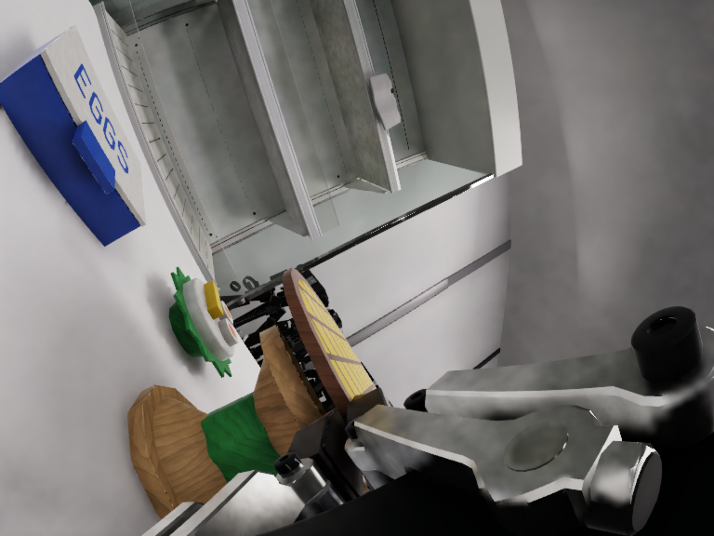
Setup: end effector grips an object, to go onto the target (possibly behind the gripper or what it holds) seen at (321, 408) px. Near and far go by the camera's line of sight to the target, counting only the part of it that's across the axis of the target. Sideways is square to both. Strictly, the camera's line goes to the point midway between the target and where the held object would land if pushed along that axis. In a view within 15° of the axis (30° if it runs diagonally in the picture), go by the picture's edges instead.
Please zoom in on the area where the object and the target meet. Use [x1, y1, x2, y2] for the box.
[90, 96, 530, 536]
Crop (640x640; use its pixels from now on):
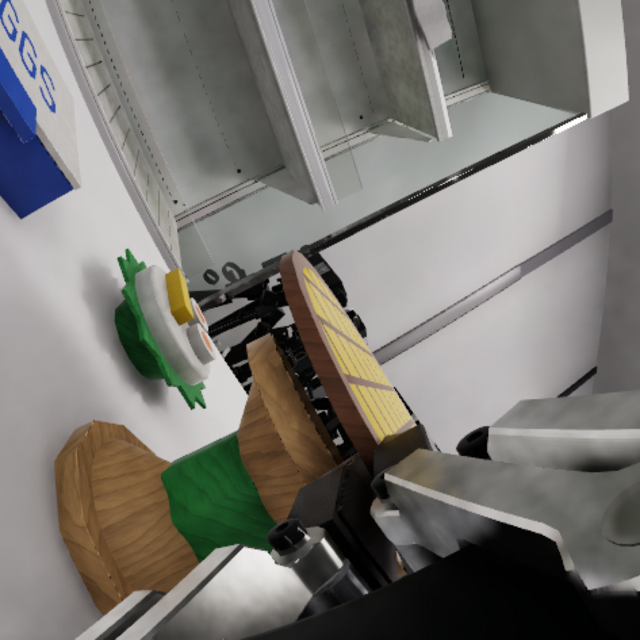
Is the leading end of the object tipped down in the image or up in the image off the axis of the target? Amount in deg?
0 degrees
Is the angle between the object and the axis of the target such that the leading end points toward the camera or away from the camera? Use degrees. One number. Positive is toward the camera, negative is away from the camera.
-11
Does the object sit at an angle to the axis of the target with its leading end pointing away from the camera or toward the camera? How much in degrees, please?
11 degrees away
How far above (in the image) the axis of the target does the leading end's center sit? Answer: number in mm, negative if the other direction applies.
-4.0
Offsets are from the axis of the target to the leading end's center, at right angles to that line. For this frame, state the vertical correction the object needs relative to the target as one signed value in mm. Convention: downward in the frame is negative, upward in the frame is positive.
+4.0 mm
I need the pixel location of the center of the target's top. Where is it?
(337, 454)
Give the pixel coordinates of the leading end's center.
(393, 435)
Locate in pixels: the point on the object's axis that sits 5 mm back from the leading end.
(404, 429)
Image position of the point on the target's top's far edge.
(340, 454)
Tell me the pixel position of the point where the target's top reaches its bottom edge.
(406, 568)
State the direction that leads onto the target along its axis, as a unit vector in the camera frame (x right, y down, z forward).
[-0.86, 0.43, -0.26]
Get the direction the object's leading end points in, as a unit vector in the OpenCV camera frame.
[-0.86, 0.50, -0.07]
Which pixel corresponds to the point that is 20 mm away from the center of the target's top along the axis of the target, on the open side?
(385, 428)
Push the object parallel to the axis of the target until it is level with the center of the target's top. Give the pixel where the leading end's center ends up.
(343, 463)
